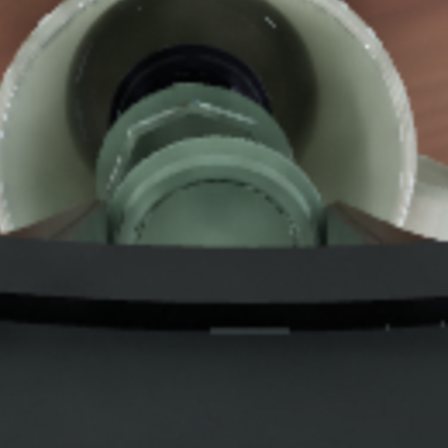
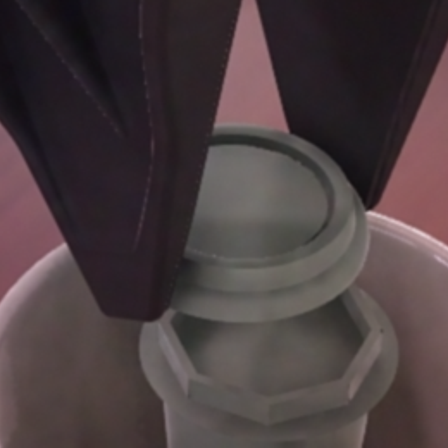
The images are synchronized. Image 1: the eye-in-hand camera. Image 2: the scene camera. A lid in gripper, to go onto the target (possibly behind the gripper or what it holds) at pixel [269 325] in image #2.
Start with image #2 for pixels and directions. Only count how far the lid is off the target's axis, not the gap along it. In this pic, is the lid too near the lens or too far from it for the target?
Too far

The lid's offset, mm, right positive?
-5.2 mm

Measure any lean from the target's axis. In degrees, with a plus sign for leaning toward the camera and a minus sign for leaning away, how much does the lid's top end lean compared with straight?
-3°

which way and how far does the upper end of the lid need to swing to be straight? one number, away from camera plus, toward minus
-3°

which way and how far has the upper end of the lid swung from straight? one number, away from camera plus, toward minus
+3°
